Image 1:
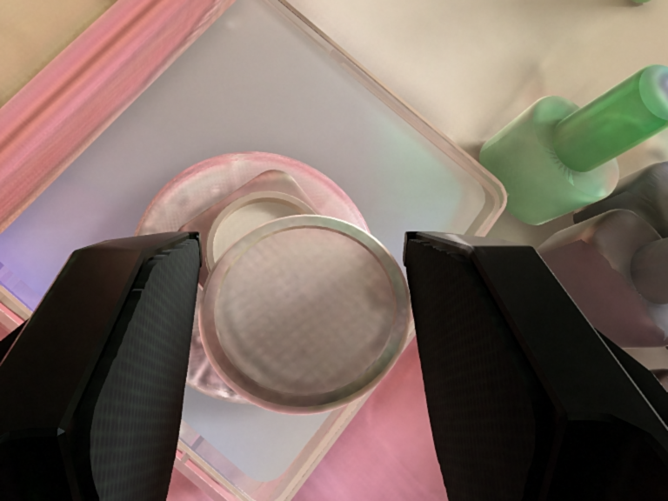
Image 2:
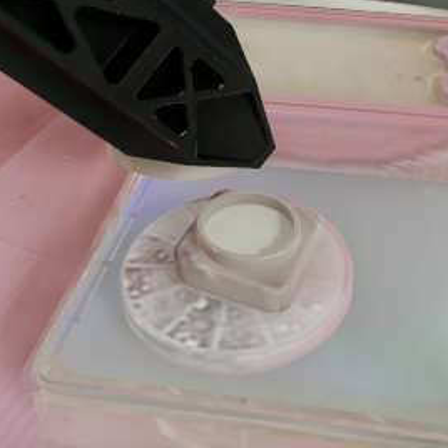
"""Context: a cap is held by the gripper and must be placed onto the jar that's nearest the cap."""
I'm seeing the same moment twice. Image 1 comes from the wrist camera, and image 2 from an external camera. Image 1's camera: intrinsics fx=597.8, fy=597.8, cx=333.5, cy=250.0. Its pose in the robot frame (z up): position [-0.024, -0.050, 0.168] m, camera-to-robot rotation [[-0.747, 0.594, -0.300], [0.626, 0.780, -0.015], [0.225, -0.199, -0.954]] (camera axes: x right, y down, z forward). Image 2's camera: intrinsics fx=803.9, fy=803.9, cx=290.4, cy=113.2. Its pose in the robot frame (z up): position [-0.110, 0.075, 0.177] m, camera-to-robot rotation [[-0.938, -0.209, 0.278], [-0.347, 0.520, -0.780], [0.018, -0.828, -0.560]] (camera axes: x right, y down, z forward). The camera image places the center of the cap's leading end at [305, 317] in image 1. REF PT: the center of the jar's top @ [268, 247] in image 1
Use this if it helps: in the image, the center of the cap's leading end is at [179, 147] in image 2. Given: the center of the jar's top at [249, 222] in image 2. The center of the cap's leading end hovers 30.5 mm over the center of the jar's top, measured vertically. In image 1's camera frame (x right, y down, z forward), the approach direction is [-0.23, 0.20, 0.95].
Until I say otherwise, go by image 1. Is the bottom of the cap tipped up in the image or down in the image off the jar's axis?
Down
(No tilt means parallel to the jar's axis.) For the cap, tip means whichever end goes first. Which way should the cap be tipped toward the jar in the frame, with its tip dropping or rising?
rising
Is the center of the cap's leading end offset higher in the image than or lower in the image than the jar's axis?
Lower
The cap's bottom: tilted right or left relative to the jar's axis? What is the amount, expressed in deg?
Right, 9°
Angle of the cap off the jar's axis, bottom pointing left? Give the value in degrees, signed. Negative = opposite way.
-9
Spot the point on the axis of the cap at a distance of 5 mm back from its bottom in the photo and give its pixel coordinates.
[306, 309]
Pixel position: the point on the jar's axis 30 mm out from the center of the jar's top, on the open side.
[291, 209]
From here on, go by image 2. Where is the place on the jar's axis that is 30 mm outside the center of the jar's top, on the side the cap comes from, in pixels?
[247, 121]
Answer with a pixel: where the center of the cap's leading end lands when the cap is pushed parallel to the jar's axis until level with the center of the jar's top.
[187, 252]
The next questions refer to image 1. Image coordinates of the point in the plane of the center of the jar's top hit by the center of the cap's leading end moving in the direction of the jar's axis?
[278, 331]
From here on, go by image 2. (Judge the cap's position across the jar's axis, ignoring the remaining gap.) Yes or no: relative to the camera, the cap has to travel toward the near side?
No
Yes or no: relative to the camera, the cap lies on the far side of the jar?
No
